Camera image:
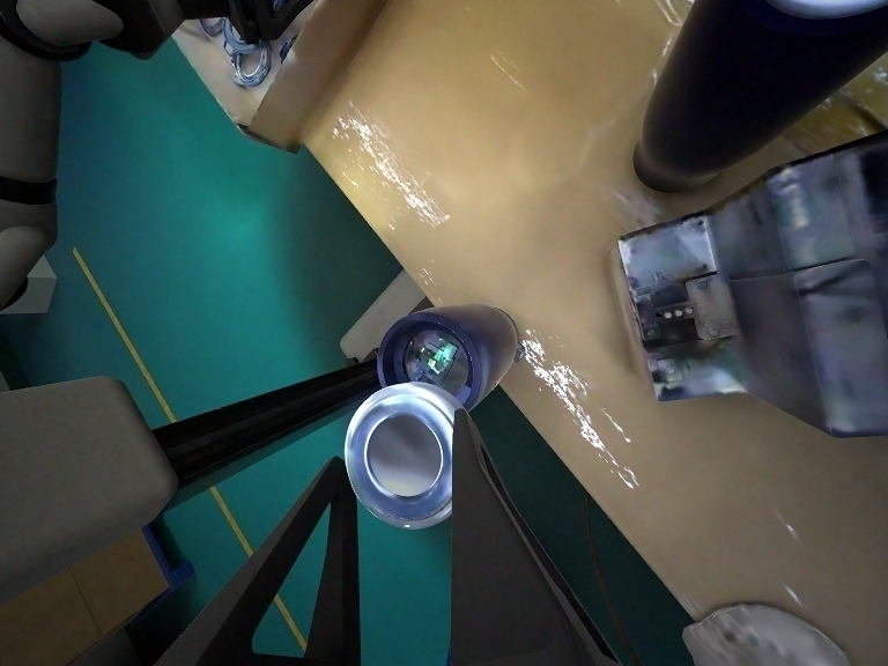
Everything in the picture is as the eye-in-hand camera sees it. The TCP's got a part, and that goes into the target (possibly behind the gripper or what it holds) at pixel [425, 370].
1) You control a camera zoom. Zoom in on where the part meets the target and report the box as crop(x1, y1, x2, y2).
crop(290, 280, 590, 580)
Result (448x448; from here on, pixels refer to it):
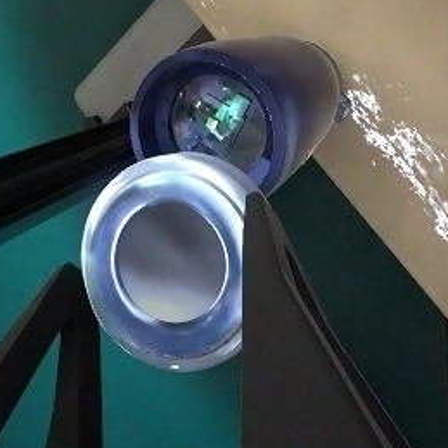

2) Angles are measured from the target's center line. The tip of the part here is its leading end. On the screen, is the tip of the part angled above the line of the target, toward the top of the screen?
No

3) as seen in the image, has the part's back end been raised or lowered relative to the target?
it's been raised.

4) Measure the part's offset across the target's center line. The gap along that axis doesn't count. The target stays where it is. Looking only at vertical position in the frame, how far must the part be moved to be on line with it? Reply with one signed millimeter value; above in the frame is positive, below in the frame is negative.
+24.9 mm

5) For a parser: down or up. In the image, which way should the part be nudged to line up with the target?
up

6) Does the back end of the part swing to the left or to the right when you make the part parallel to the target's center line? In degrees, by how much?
Left, 6 degrees

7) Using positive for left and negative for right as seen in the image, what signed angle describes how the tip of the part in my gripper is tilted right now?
6°

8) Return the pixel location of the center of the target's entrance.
(201,134)

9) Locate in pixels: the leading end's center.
(188,247)

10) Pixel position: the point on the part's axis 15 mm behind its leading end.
(169,262)

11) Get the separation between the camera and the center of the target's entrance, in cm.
18.1 cm

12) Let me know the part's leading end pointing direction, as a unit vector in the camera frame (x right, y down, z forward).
[0.26, 0.10, 0.96]

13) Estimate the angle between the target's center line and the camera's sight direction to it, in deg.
29 degrees

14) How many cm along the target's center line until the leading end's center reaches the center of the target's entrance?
4.33 cm

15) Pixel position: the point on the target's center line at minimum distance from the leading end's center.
(143,165)

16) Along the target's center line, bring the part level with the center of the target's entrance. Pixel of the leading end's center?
(237,197)
